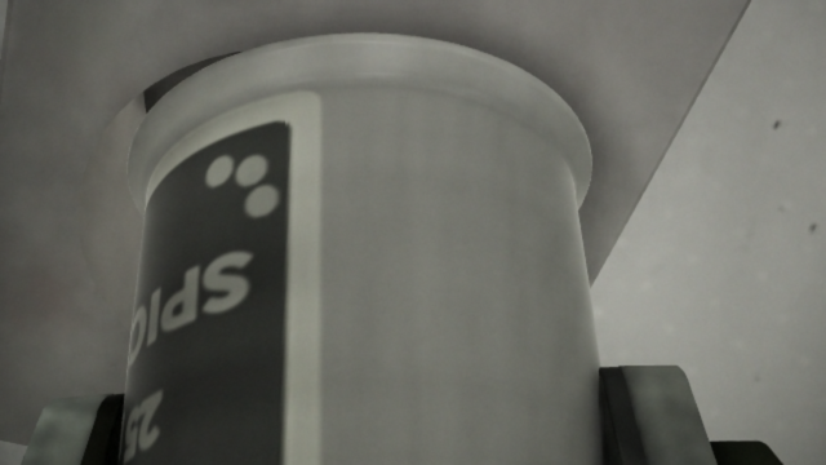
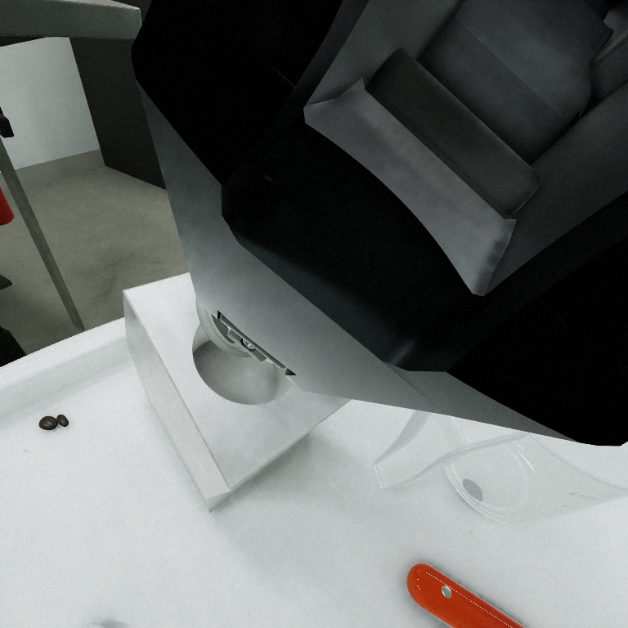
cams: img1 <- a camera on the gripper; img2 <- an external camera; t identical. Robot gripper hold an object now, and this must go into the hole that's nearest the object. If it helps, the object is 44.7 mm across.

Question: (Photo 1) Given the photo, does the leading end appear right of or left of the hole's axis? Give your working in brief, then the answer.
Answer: Leading end at (362, 174), hole at (291, 244)
Gap along the axis ≈ 9.3 mm
Pushed straight in, it lands at (363, 130)
Its miss has a component of 62.7 px right
Scale that way ≈ 8.98 px/mm
Offset = 62.7 / 8.98 = 7.0 mm
So: right
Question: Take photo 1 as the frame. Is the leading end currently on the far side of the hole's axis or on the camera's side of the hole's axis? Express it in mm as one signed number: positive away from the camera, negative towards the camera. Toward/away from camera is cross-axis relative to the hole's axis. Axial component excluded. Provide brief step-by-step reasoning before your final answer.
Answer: Photo 1: leading end at (362, 174), hole at (291, 244)
Photo 2: leading end at (243, 306), hole at (250, 349)
Let g be the gap along the axis, d the offset away from photo 1's camera, and s the offset to the right in photo 1
s ≈ 7.0 mm
In photo 1 it looks -7.7 mm out along the axis: 0.57 g + 0.82 d - 0.05 s = -7.7
In photo 2 it looks -12.9 mm across the axis (right is positive): 0.96 d + 0.28 s = -12.9
Solving: g = 9.4 mm, d = -15.5 mm
So: -15.5
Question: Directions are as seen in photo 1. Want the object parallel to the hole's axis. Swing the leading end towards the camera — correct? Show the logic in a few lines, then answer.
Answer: If it were straight, the object would be seen about 30° from end-on
It's seen about 56° from end-on
Its rear end leans 56 - 30 = 26° away from the camera, so its leading end points towards the camera
So: no
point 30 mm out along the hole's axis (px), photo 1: (268, 433)
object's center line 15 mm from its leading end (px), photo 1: (365, 310)
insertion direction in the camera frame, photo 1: [-0.04, -0.55, 0.83]
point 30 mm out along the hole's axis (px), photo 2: (271, 317)
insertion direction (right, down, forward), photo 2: [-0.41, 0.48, 0.77]
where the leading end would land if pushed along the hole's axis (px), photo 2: (238, 316)
